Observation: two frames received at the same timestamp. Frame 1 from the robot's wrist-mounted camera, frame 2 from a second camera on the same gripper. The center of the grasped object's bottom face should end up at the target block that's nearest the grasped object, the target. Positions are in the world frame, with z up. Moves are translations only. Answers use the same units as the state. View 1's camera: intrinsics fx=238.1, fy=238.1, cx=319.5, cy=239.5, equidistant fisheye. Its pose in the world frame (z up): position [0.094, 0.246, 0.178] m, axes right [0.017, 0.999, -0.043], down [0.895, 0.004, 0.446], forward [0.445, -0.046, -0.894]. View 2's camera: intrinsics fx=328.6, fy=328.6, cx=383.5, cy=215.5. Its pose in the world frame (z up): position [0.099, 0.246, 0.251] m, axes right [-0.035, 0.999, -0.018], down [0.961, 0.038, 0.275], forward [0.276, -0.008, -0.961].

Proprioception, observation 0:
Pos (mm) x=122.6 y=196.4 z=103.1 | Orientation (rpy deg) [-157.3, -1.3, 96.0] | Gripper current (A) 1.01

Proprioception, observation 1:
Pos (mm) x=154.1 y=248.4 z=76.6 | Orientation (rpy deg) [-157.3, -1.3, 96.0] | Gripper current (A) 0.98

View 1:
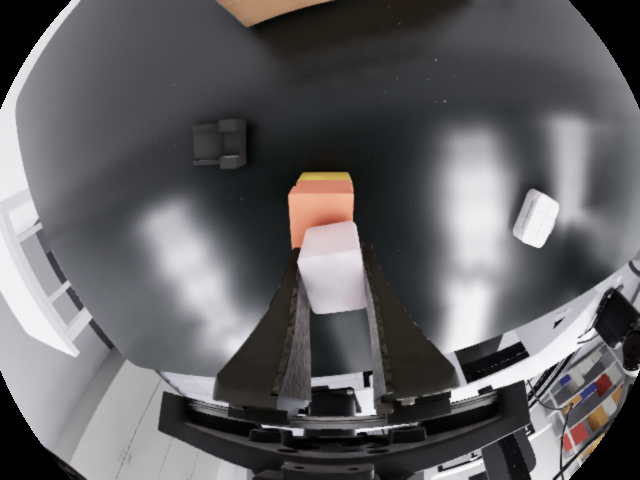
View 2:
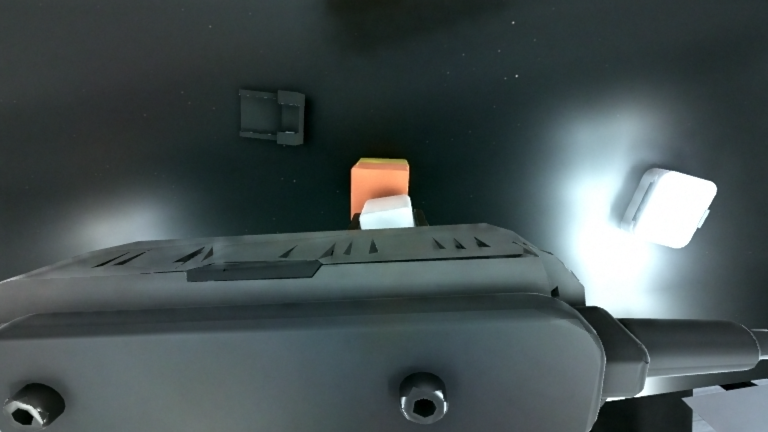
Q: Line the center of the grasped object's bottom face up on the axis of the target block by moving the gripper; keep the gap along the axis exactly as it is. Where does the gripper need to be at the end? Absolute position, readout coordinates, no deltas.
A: x=140.3 y=240.9 z=76.6

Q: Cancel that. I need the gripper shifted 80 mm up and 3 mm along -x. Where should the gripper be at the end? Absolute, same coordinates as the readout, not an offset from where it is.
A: x=151.1 y=248.4 z=156.6
